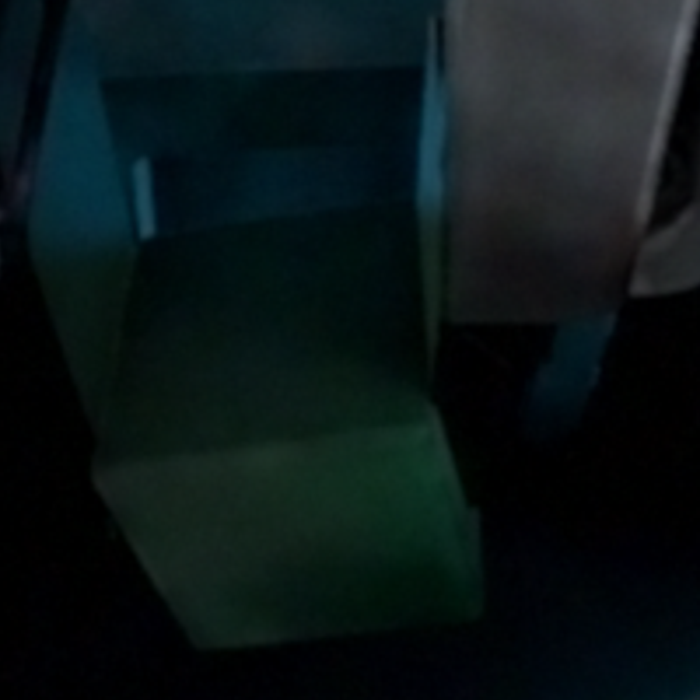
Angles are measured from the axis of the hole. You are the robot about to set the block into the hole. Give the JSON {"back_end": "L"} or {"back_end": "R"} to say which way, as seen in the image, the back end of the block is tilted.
{"back_end": "L"}

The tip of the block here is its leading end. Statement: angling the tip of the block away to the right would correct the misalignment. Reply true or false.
false

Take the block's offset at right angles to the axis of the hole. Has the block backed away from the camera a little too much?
Yes

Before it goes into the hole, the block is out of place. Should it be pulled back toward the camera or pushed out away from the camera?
Pulled back

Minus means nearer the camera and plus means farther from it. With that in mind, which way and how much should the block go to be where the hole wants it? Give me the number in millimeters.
-2 mm

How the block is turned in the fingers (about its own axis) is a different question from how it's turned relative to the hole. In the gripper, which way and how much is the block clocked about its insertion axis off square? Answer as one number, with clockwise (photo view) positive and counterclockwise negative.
-12.0°

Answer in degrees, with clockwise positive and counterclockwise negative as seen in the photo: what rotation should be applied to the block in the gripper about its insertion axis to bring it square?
+12.0°

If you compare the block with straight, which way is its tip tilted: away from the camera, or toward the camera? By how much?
Away from the camera, 6.5 degrees

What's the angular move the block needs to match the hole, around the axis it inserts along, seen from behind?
14.1 degrees clockwise
